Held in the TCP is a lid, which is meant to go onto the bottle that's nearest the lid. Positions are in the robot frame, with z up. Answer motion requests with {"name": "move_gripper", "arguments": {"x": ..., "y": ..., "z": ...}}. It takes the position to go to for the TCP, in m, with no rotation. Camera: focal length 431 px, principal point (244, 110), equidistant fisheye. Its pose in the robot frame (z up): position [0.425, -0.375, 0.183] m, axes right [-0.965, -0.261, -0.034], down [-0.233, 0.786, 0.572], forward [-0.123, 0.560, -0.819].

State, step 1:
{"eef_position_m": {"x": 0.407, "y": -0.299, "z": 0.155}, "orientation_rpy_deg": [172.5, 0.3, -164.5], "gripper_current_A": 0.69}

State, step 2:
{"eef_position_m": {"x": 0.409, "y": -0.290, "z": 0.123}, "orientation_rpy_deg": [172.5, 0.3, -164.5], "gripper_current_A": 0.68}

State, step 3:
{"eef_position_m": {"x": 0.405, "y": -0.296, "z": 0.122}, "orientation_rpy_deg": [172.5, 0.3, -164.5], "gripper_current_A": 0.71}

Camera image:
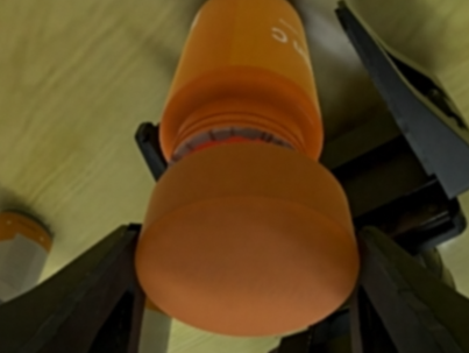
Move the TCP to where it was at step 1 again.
{"name": "move_gripper", "arguments": {"x": 0.407, "y": -0.299, "z": 0.155}}

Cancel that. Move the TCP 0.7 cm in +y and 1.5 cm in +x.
{"name": "move_gripper", "arguments": {"x": 0.420, "y": -0.289, "z": 0.122}}

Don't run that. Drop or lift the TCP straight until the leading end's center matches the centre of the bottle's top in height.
{"name": "move_gripper", "arguments": {"x": 0.405, "y": -0.296, "z": 0.107}}
